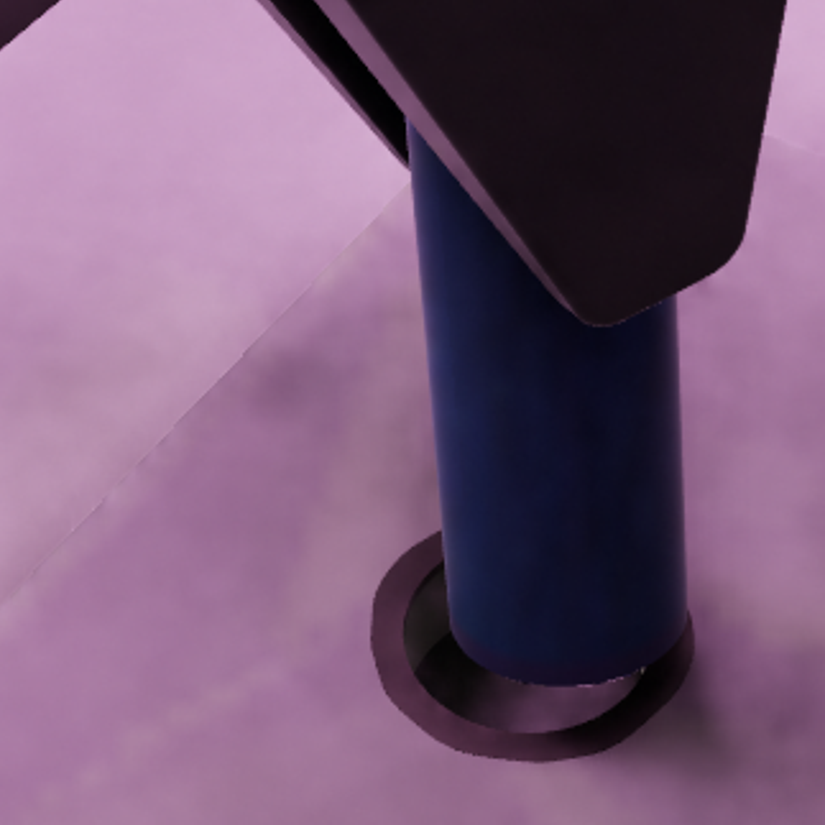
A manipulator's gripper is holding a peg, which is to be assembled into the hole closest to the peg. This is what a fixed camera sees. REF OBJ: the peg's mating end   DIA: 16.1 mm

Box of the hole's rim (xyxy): [403, 534, 653, 732]
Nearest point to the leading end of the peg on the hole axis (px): [527, 605]
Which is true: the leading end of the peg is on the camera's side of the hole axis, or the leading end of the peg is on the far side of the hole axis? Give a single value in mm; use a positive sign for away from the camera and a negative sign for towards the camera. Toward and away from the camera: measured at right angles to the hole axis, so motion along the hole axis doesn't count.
-0.9
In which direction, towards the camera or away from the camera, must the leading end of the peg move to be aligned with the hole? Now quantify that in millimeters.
Away, 0.9 mm
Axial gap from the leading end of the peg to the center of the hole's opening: 2.6 mm
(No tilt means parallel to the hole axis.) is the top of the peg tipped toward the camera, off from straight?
no
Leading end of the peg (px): [568, 617]
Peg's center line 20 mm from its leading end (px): [553, 364]
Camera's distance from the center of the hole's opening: 18.0 cm
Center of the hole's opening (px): [527, 630]
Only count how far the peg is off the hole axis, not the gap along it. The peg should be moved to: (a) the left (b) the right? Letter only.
a
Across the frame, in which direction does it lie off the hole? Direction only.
right
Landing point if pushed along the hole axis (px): [568, 641]
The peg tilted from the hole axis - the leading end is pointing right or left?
Right
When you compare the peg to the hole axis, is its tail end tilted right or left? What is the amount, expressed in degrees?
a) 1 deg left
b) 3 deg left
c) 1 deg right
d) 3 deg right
b
